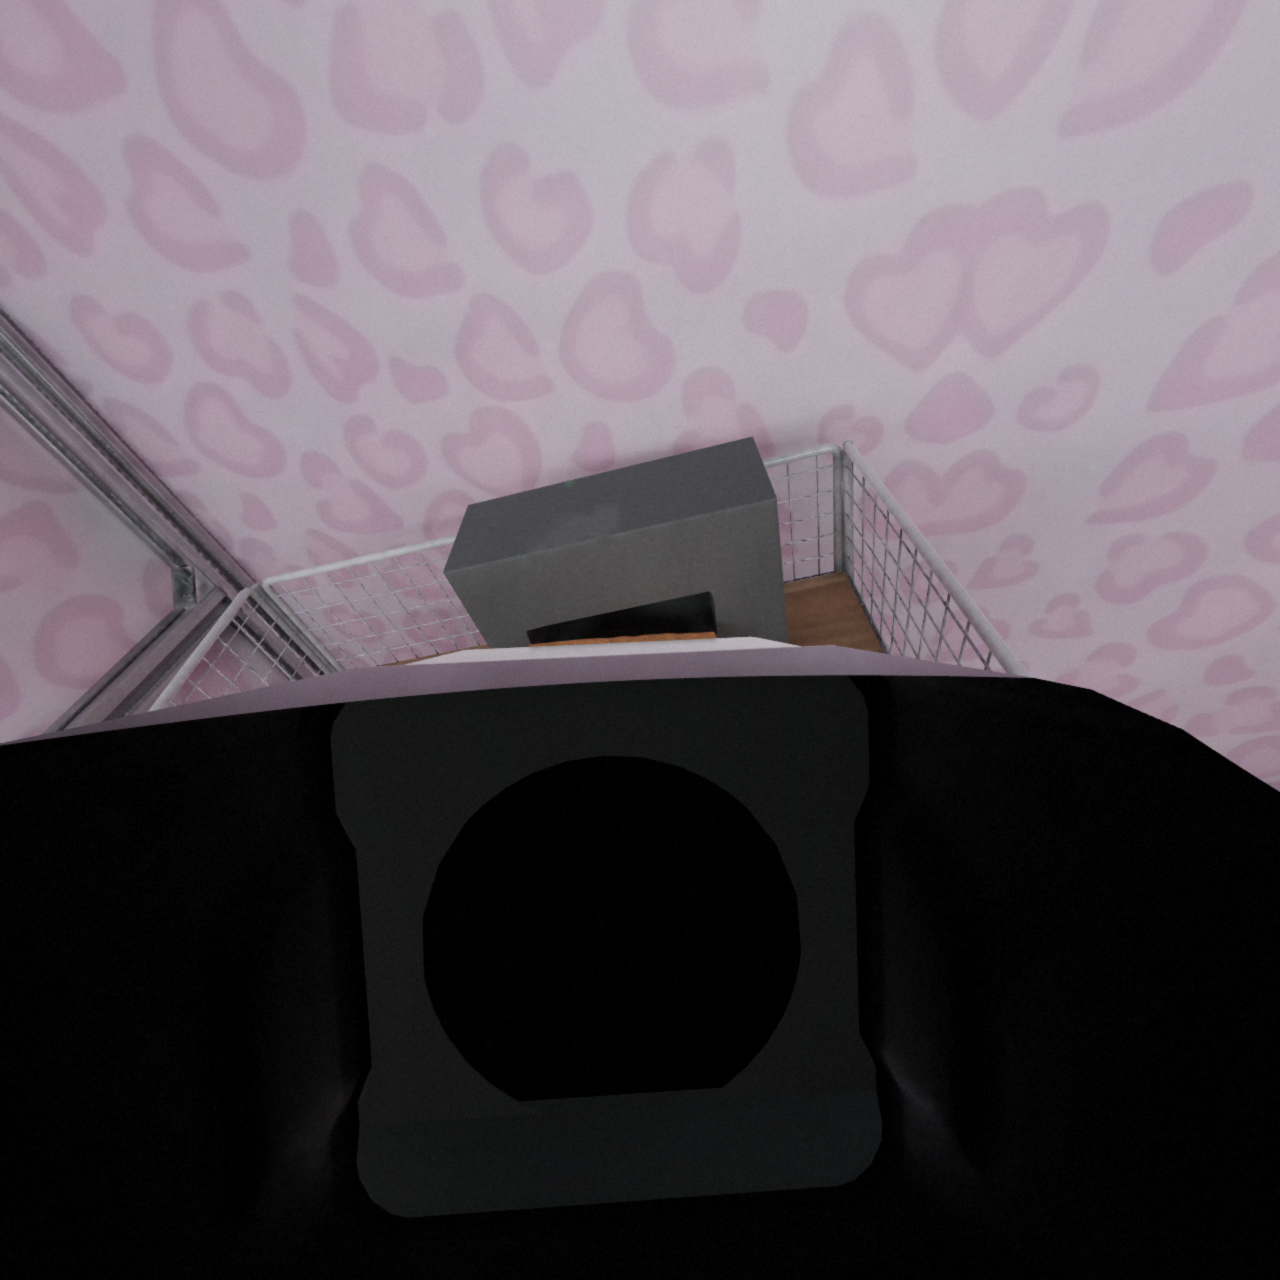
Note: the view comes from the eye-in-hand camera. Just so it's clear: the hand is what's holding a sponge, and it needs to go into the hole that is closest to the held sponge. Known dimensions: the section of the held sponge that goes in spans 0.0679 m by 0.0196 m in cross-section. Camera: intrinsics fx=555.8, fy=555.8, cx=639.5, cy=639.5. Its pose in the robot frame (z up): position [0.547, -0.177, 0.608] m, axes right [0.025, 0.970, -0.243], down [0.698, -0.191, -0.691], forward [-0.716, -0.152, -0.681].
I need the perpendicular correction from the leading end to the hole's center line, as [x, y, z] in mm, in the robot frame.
[0.0, 0.2, -0.2]
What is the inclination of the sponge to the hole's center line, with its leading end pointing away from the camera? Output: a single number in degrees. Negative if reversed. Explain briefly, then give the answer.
If it were straight, the sponge would be seen about 46° from end-on
It's seen about 42° from end-on
Its tail end leans 46 - 42 = 4° closer to the camera, so its leading end points farther from the camera
=> 4
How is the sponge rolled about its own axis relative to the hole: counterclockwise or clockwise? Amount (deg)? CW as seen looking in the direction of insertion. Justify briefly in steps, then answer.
Across its leading end, its midline runs from (532, 657) to (712, 647)
Matched to the hole, that would run from (537, 671) to (711, 633)
So it's rolled about 12° clockwise
=> 12 degrees clockwise
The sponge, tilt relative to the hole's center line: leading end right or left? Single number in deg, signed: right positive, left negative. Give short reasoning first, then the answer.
Leading end at (622, 652)
10 mm back along its center line: (623, 671)
If it were straight, that would be at (622, 672)
The difference has a component of 0.6 px right
At about 2.82 px/mm, that's 0.6 / 2.82 = 0.2 mm
Its tail end leans asin(0.2 / 10) = 1° that way, so its leading end points left
=> -1
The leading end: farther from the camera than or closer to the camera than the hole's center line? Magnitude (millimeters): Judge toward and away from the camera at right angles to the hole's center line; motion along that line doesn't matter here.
0.1 mm closer
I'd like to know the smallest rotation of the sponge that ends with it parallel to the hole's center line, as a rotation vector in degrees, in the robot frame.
[0, 3, -2]
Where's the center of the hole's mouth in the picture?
(623, 633)
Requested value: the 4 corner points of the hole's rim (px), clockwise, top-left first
(523, 629), (711, 591), (720, 636), (545, 669)
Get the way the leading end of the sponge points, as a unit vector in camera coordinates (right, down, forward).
[-0.05, -0.65, 0.76]
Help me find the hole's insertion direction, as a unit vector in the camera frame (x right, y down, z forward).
[-0.03, -0.70, 0.72]
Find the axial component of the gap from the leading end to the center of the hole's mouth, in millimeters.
10.4
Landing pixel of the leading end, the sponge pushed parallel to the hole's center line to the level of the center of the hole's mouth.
(622, 633)
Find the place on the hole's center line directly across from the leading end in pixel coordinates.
(623, 652)
